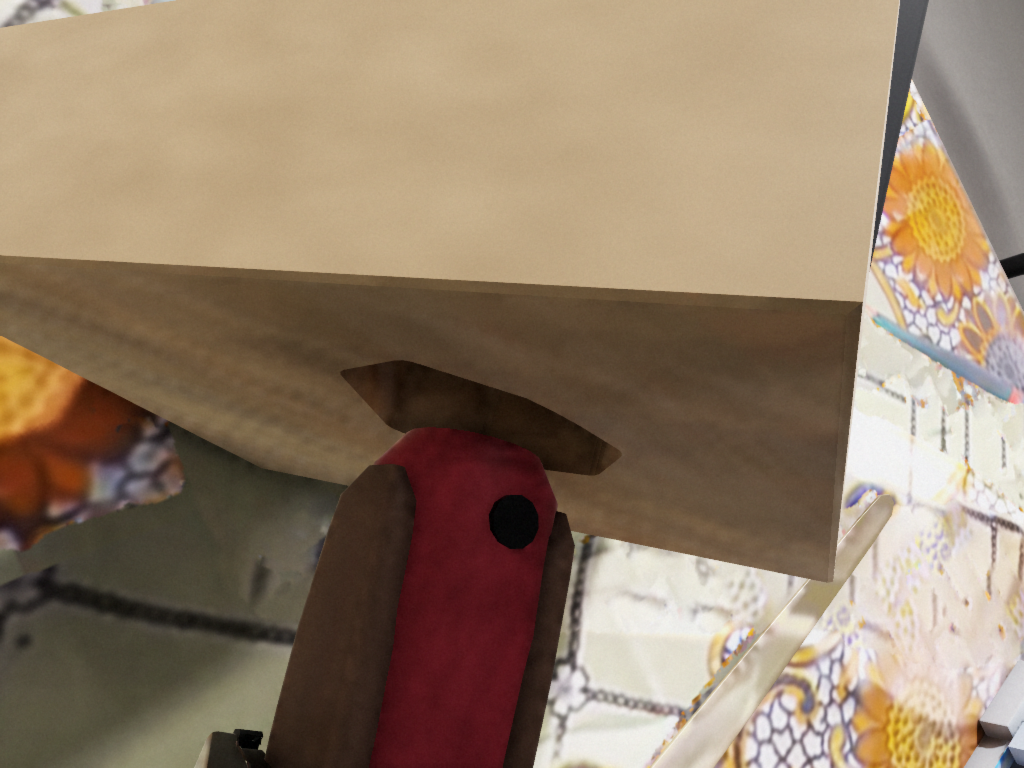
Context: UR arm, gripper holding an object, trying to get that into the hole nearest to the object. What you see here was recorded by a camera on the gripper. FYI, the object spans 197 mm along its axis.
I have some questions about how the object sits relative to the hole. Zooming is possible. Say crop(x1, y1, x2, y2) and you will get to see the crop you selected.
crop(200, 248, 720, 768)
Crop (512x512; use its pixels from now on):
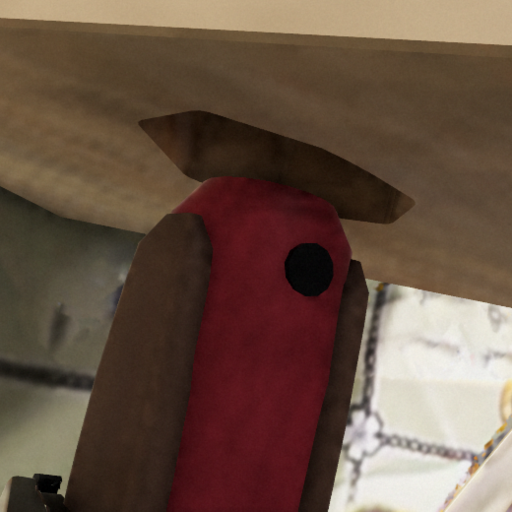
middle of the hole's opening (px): (273, 174)
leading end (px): (271, 192)
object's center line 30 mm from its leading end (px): (216, 433)
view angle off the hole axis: 74°
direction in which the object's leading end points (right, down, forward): [0.20, -0.92, 0.33]
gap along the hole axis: 1.2 mm
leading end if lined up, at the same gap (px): (271, 183)
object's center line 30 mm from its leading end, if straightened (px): (199, 429)
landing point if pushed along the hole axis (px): (273, 184)
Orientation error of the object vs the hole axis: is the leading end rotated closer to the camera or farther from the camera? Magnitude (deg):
0°
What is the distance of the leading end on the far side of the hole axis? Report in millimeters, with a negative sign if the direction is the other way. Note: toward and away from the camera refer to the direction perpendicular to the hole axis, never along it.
4.3
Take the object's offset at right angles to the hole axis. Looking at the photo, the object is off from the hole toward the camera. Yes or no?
No
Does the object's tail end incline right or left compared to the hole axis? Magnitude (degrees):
right, 4°
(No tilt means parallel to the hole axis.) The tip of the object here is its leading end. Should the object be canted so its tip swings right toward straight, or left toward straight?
Right
